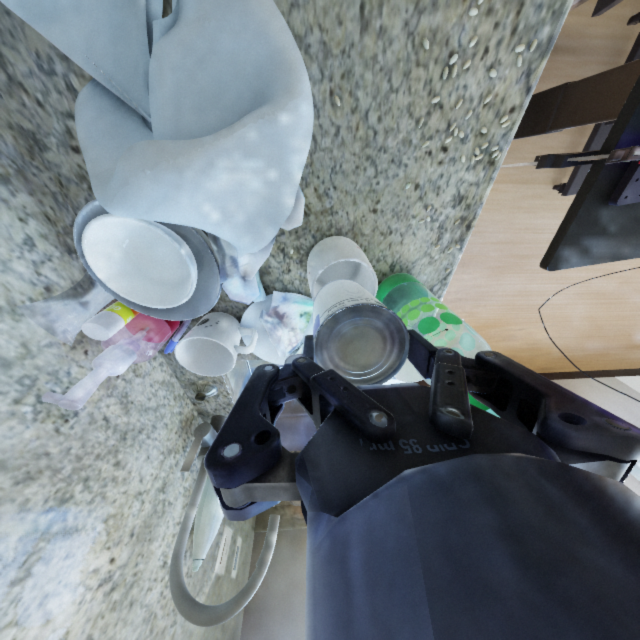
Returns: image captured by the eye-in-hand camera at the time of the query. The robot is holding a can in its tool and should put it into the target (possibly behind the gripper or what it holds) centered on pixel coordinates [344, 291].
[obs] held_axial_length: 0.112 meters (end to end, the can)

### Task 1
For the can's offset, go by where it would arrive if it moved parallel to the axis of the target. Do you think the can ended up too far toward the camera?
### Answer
No
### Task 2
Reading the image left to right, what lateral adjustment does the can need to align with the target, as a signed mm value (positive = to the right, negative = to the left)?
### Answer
+11 mm
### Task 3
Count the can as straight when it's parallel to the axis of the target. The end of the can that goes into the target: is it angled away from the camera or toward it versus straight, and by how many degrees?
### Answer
Away from the camera, 15°
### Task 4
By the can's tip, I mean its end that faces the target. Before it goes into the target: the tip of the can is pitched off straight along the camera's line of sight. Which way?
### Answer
Away from the lens
